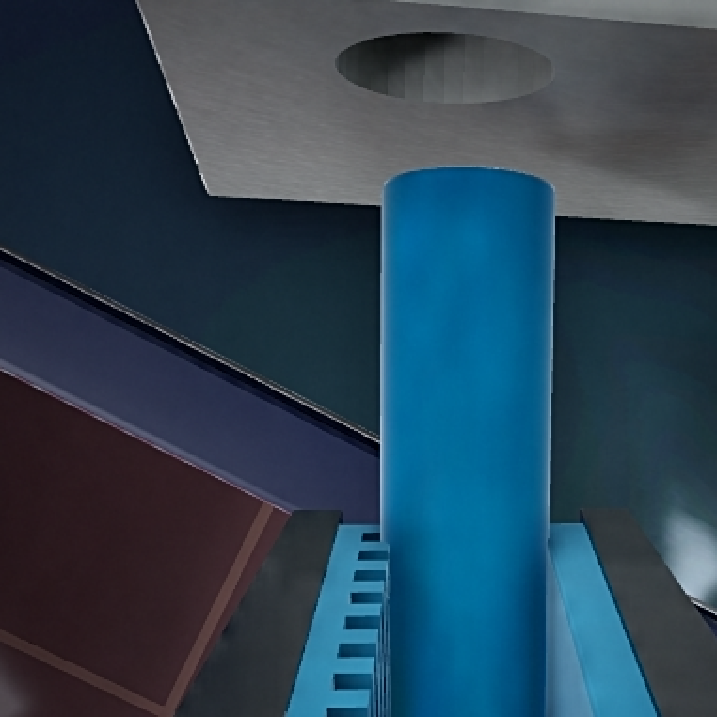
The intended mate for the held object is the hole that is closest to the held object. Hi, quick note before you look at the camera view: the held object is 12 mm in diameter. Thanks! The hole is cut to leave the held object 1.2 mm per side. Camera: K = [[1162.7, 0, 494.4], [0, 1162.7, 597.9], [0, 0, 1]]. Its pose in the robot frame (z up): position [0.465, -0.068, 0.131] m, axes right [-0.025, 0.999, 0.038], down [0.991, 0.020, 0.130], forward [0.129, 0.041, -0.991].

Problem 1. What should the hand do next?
Move the held object 1.7 mm left and 3.0 mm to the near side. Then push it straight in.
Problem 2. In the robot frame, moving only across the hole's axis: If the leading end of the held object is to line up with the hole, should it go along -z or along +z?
+z
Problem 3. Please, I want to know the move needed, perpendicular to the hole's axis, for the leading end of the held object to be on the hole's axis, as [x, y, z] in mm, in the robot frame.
[0.0, -1.7, 3.0]
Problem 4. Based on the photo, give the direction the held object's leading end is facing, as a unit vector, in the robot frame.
[-1.00, -0.01, -0.01]
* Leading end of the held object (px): (469, 186)
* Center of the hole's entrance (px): (446, 71)
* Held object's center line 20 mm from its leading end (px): (465, 477)
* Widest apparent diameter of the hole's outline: 220 px
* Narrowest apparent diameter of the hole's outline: 71 px
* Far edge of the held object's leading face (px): (467, 204)
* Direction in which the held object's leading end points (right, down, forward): [0.02, -0.99, -0.12]
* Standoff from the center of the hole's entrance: 6.6 mm
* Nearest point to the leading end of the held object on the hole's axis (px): (444, 175)
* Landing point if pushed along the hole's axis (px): (471, 86)
